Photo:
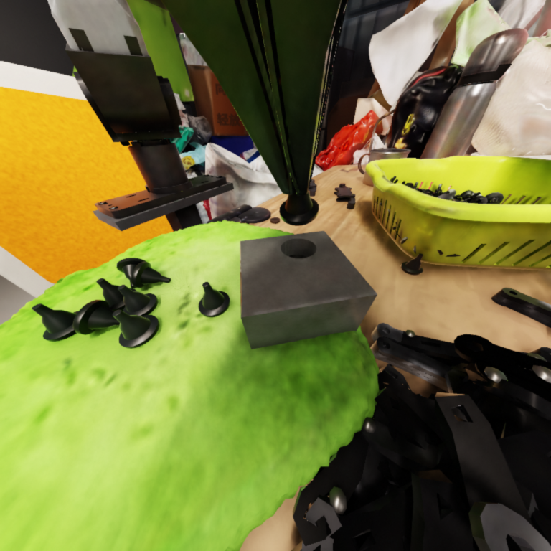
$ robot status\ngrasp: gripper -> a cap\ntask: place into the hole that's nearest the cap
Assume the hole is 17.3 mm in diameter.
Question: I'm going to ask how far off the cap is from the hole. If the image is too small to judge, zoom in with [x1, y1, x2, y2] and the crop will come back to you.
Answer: [240, 180, 340, 280]
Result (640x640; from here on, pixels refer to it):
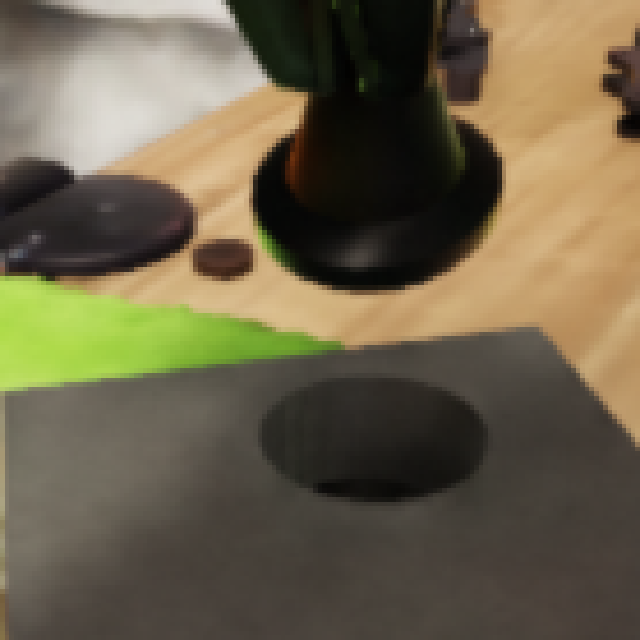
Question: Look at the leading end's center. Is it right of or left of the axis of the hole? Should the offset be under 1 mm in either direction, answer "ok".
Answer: ok
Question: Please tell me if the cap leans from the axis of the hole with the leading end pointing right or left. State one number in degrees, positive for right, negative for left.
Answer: 4
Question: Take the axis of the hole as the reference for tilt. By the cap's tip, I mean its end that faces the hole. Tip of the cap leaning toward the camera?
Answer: No
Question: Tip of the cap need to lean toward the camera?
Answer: Yes
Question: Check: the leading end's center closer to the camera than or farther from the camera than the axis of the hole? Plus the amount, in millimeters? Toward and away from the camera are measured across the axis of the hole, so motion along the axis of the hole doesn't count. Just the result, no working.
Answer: Closer, 1 mm
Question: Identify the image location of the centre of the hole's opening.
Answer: (373, 433)
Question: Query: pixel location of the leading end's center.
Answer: (375, 216)
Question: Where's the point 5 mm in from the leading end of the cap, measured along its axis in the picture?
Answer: (374, 148)
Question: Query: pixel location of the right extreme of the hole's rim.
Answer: (490, 437)
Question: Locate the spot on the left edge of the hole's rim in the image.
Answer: (259, 429)
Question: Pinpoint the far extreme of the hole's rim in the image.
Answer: (376, 375)
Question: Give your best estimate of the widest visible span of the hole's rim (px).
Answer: 232 px
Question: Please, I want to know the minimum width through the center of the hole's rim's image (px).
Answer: 126 px
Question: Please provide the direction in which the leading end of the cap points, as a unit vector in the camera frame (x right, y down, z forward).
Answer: [0.14, 0.51, 0.85]
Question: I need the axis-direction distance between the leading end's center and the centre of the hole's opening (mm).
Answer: 17 mm
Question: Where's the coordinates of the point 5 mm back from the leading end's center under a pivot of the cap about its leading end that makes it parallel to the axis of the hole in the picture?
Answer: (380, 136)
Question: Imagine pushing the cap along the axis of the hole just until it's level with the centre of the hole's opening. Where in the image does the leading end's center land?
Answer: (363, 437)
